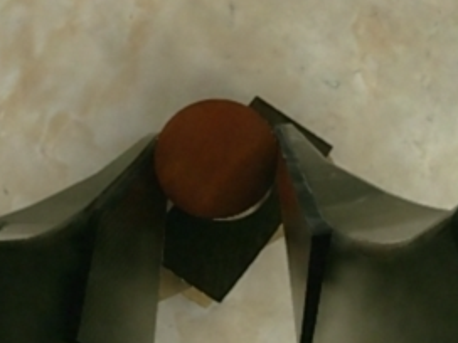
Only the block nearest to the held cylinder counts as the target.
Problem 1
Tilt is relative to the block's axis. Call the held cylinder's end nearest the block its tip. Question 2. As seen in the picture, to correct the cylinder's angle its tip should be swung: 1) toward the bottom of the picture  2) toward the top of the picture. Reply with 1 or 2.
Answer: 2
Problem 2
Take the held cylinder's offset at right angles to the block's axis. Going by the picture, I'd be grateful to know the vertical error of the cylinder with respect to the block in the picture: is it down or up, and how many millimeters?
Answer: Up, 9 mm
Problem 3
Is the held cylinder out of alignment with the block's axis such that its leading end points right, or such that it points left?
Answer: right
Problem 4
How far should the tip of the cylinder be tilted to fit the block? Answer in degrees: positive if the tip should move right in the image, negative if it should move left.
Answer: -7°
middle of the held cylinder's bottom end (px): [224, 170]
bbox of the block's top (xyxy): [137, 93, 335, 305]
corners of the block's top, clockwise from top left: [256, 93], [335, 146], [220, 305], [137, 248]
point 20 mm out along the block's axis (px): [245, 203]
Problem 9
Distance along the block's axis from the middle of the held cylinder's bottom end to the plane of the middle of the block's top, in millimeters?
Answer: Hard to tell when looking along the axis: probably 1 to 17 mm. A side view would help.
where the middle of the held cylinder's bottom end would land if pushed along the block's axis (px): [224, 171]
